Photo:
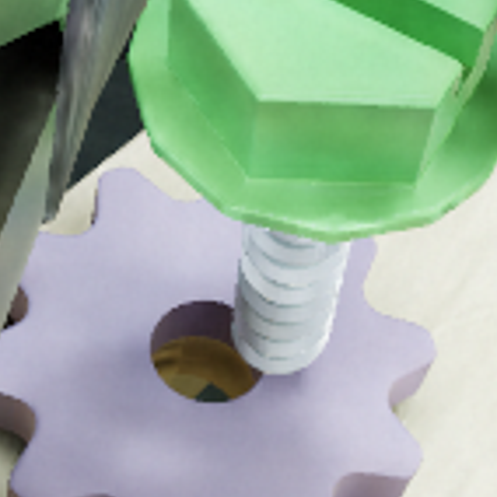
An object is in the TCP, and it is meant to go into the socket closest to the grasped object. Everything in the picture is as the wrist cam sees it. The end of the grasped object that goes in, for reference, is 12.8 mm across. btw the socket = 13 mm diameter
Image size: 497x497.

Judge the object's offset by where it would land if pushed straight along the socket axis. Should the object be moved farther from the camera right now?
No
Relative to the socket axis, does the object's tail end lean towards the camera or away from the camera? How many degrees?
5° towards
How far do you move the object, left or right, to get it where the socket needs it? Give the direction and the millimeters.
7.0 mm left
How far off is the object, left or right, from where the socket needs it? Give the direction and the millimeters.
7.0 mm right
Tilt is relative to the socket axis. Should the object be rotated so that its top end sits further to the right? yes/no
yes
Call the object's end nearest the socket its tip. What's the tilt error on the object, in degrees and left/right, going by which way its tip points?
5° right
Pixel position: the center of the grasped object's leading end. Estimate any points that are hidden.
(279, 333)
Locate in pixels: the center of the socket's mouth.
(209, 349)
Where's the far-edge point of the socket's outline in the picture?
(225, 302)
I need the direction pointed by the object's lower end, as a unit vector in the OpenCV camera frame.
[-0.13, 0.53, 0.84]
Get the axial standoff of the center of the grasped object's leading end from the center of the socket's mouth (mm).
2.9
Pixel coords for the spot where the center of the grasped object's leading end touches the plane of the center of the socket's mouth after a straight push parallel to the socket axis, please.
(274, 346)
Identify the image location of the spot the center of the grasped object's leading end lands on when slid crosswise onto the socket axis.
(213, 336)
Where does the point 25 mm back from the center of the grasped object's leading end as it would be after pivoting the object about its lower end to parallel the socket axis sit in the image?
(325, 207)
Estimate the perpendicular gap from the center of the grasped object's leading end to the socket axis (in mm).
7.7
